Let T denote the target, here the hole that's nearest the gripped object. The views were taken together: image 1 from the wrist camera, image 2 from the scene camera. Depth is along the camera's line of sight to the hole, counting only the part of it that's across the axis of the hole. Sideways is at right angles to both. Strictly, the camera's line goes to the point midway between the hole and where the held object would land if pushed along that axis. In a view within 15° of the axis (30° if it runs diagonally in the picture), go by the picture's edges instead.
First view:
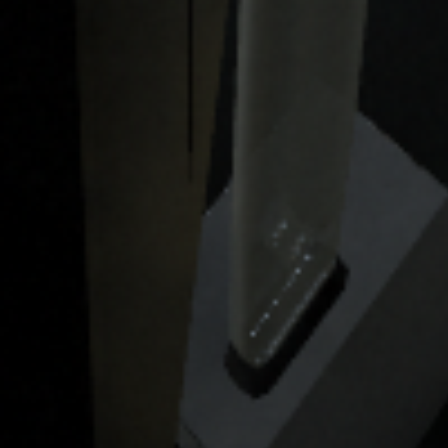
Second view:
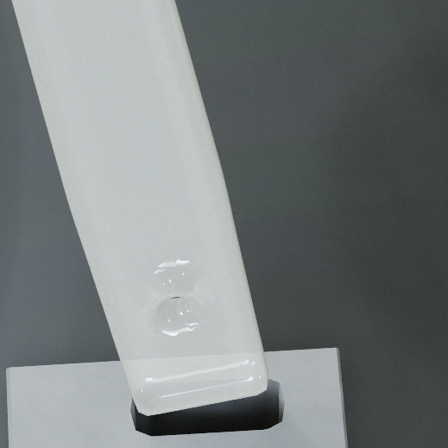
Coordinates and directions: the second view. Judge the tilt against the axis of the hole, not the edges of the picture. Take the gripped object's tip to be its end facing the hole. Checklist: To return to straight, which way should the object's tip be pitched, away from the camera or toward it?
The tip should be pitched 11.0° away from the camera.

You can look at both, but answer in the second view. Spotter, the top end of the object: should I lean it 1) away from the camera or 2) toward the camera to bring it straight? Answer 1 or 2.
2

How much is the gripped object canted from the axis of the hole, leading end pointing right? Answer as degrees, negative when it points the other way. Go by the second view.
8.8

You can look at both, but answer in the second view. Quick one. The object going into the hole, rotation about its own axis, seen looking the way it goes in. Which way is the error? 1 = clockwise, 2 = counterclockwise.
2
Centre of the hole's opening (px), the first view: [286, 316]
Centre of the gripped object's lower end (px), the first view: [284, 302]
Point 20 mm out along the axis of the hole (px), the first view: [253, 248]
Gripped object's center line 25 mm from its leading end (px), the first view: [290, 219]
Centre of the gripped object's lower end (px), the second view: [203, 394]
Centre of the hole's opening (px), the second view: [207, 406]
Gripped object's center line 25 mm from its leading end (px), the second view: [167, 272]
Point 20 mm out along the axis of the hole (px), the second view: [205, 334]
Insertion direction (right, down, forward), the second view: [0.08, 0.46, 0.88]
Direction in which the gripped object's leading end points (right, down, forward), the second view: [0.23, 0.61, 0.76]
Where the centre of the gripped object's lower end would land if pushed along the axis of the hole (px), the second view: [203, 406]
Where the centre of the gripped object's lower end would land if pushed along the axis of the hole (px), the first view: [289, 314]
